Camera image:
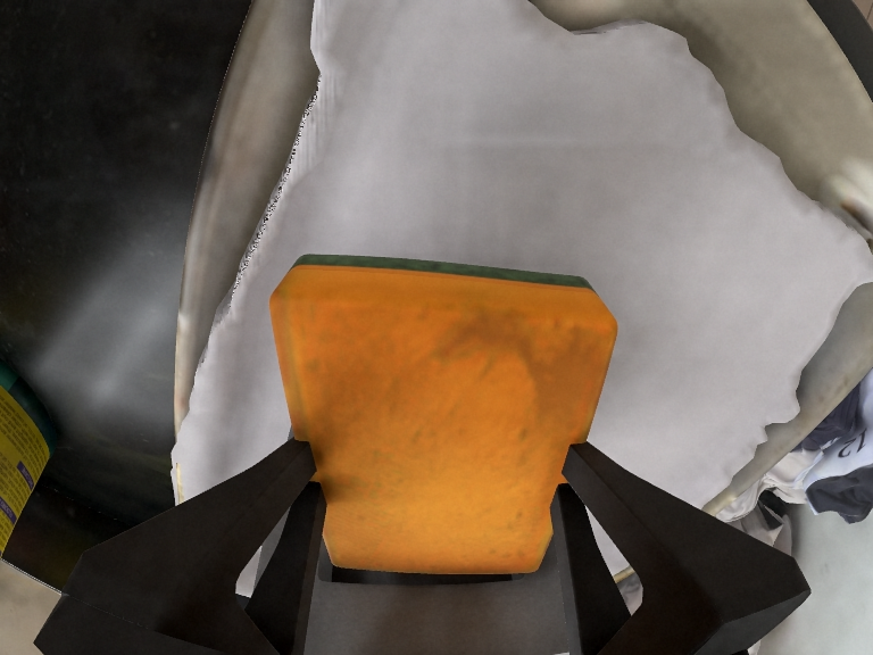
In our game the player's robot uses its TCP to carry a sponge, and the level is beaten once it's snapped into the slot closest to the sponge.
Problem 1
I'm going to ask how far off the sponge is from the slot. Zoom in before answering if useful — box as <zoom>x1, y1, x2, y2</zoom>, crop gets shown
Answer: <zoom>170, 140, 670, 640</zoom>
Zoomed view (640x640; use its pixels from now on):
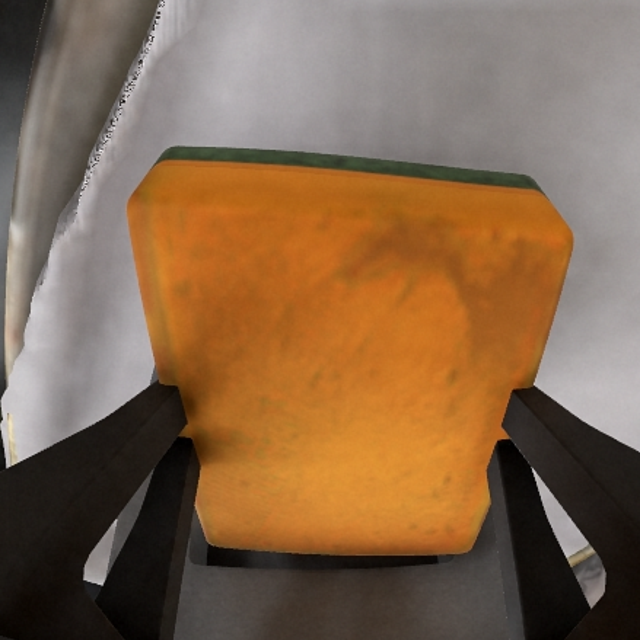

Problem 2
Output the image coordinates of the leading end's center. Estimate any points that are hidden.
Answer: (339, 524)

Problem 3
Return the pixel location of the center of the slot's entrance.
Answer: (320, 529)

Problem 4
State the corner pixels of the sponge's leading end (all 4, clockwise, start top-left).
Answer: (221, 486), (458, 493), (467, 555), (209, 548)

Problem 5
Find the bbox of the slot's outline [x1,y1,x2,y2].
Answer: [186, 486, 456, 564]

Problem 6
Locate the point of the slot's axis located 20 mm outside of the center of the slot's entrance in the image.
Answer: (319, 500)

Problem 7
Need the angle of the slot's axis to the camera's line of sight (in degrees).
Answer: 23°

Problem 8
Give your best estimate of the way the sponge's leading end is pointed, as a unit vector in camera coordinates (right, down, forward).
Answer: [-0.03, 0.86, 0.51]

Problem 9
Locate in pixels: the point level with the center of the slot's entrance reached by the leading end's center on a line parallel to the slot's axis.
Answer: (339, 531)

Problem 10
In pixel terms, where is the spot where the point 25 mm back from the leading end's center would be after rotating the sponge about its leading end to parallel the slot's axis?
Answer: (341, 484)

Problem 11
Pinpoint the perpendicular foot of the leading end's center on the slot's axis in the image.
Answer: (320, 522)

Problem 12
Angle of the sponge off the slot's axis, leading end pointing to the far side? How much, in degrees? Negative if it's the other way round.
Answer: -6

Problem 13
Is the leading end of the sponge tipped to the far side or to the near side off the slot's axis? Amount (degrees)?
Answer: near side, 6°

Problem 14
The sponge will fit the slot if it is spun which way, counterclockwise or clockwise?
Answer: counterclockwise

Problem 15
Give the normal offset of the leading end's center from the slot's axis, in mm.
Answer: 5 mm
